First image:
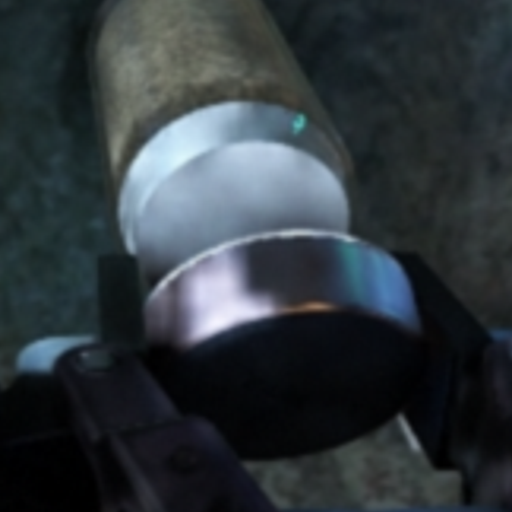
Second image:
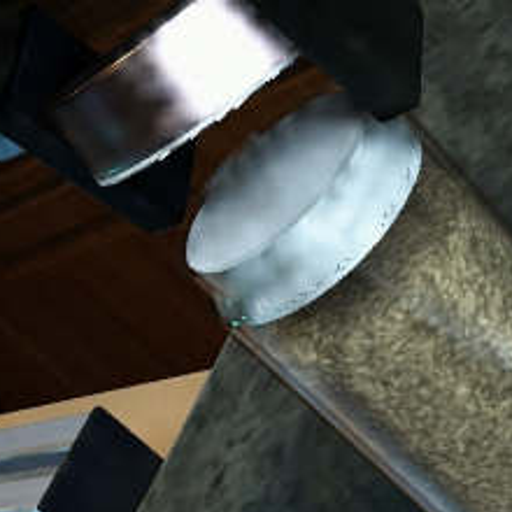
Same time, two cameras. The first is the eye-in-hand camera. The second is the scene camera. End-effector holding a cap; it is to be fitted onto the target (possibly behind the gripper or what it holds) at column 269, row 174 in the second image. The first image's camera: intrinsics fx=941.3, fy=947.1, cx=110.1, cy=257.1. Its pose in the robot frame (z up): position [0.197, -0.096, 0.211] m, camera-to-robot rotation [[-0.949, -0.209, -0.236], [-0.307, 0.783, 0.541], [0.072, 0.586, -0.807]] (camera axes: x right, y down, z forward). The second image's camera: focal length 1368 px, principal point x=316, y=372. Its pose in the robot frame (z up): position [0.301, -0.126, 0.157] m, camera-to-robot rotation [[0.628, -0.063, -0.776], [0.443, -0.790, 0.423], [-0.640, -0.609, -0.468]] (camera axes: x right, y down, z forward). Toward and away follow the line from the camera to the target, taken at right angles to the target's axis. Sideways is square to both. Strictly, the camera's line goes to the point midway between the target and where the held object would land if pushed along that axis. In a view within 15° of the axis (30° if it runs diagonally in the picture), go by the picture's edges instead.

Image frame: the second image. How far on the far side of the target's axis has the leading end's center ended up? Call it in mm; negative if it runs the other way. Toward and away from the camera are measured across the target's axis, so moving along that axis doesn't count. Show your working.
The second image: leading end at x=218, y=99, target at x=269, y=174
The first image: leading end at x=272, y=319, target at x=243, y=240
Let g be the gap along the axis, d the offset away from the second image's camera, and s the offset to the right in the second image
s ≈ 2.4 mm
In the second image it looks 13.5 mm out along the axis: 0.94 g + 0.35 d = 13.5
In the first image it looks 13.7 mm out along the axis: 0.6 g + 0.76 d + 0.26 s = 13.7
Solving: g = 11.3 mm, d = 8.3 mm
Final answer: 8.3
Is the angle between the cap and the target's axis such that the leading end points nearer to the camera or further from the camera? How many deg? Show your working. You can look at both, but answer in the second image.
Leading end at x=218, y=99
10 mm back along its center line: x=179, y=44
If it were straight, that would be at x=173, y=51
The difference has a component of 3.2 px further from the camera
At about 1.72 px/mm, that's 3.2 / 1.72 = 1.9 mm
Its back end leans asin(1.9 / 10) = 11° that way, so its leading end points nearer to the camera
Final answer: 11° nearer
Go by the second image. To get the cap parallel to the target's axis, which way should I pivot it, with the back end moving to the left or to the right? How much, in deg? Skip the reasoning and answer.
8° left
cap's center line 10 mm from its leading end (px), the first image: x=283, y=371
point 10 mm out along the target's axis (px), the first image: x=255, y=276
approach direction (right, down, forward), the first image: [-0.07, -0.59, 0.81]
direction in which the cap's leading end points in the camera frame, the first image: [-0.07, -0.76, 0.65]
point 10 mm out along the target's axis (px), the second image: x=224, y=128
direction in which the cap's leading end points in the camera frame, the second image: [0.57, 0.76, 0.30]
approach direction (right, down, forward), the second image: [0.64, 0.61, 0.47]
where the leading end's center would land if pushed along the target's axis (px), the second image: x=267, y=150
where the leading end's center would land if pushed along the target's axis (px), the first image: x=258, y=278
